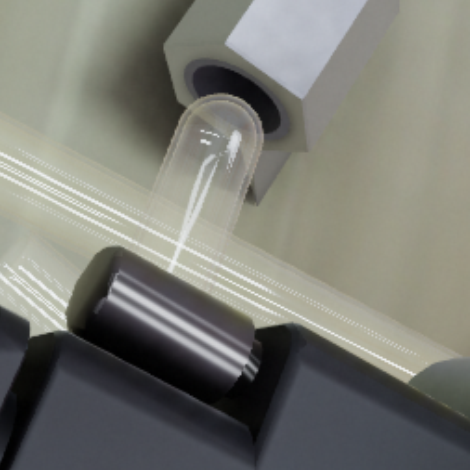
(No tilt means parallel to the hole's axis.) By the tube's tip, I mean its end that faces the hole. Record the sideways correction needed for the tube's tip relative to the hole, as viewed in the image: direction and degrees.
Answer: Right, 11.7°

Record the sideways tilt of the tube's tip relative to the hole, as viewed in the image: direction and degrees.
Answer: Left, 11.7°

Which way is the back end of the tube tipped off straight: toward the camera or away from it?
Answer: The back end is tipped toward the camera.

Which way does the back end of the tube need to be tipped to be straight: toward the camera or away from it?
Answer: The back end needs to be tipped away from the camera.

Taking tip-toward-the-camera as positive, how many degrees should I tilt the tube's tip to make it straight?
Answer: 3.6 degrees

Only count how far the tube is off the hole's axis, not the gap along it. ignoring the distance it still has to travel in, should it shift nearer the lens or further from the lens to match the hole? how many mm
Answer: further from the lens, 1.0 mm
